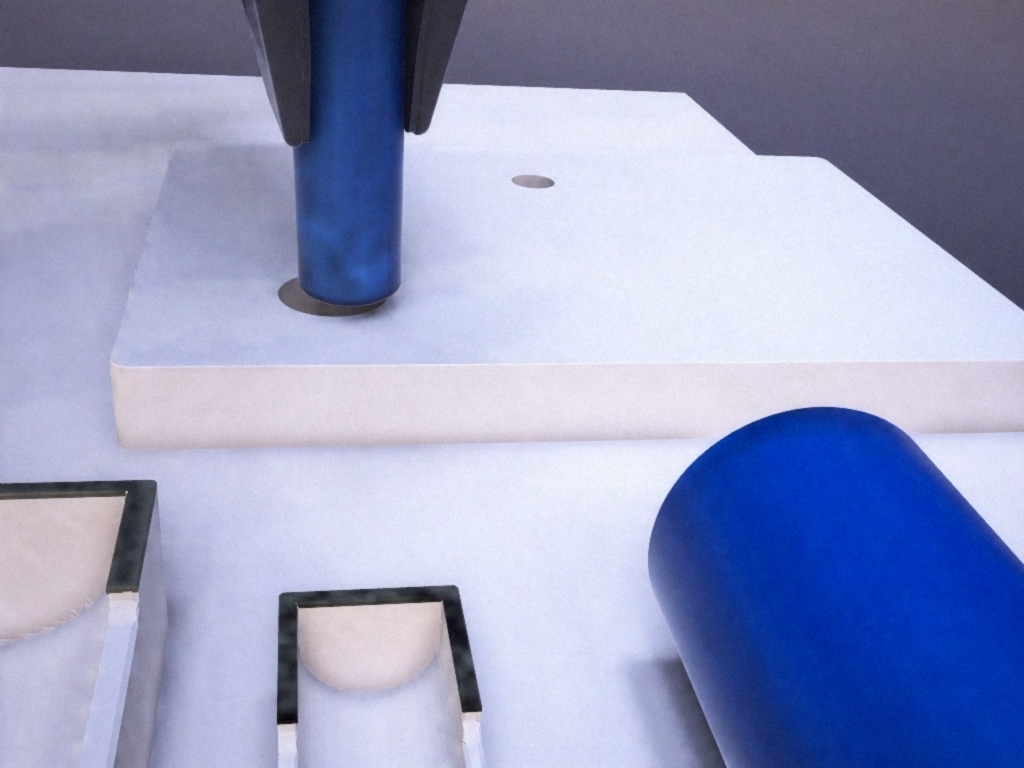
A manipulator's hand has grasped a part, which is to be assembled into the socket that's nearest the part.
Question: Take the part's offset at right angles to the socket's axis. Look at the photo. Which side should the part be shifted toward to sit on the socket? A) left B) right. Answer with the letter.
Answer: A

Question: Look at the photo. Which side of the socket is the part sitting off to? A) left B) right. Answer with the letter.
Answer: B

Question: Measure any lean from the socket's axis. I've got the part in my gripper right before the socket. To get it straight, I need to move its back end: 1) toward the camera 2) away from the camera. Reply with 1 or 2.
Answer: 2

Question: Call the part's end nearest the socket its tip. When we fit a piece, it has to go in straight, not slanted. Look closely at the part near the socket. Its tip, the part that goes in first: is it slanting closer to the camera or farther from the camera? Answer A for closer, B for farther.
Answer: B

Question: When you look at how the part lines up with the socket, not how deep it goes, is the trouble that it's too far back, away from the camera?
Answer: No

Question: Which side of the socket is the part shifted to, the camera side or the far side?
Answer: The camera side, 3.9 mm.

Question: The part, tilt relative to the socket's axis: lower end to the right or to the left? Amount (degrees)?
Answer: Right, 1°

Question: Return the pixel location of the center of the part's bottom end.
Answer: (350, 281)

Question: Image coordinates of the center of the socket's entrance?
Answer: (332, 292)

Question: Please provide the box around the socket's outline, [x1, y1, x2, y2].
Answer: [278, 272, 386, 315]

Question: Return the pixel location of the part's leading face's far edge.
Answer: (349, 255)

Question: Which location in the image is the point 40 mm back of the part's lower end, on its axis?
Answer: (347, 27)

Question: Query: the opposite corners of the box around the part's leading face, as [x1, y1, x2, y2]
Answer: [298, 255, 401, 308]

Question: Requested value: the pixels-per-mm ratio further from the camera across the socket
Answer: 2.6

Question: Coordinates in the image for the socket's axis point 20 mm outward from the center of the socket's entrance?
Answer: (333, 172)

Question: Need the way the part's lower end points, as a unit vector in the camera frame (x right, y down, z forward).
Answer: [-0.07, 0.81, 0.59]

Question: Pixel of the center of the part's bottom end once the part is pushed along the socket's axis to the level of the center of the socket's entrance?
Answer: (349, 303)

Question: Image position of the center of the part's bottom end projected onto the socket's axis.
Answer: (332, 271)

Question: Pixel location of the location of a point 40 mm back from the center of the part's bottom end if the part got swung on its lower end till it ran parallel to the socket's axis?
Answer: (353, 17)
